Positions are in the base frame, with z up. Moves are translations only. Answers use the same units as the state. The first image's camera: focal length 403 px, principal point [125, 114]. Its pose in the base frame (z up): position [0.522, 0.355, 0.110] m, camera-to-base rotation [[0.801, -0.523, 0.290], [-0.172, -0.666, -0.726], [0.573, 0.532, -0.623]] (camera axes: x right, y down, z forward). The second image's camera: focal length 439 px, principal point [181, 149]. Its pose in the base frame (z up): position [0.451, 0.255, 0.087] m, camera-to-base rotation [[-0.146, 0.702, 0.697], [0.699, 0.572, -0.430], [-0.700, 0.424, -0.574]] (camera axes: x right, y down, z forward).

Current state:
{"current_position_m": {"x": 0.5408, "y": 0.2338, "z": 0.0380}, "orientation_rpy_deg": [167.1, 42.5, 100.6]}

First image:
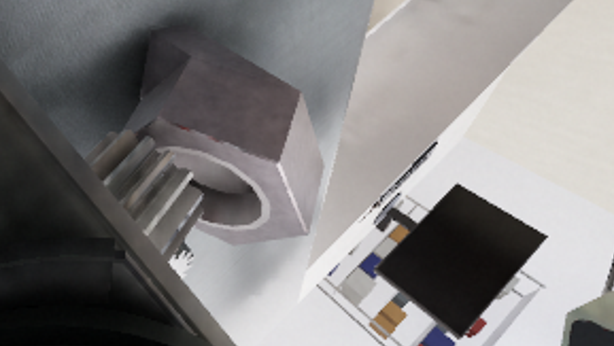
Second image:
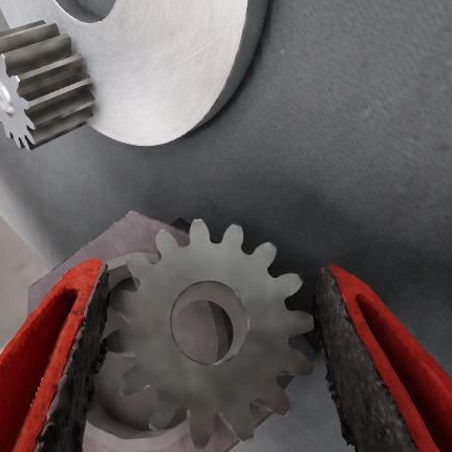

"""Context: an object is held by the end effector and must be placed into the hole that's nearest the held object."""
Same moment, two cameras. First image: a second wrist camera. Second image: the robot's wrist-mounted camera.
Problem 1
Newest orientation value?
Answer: [167.1, 42.5, 100.6]
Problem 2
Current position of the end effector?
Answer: {"x": 0.5408, "y": 0.2338, "z": 0.0380}
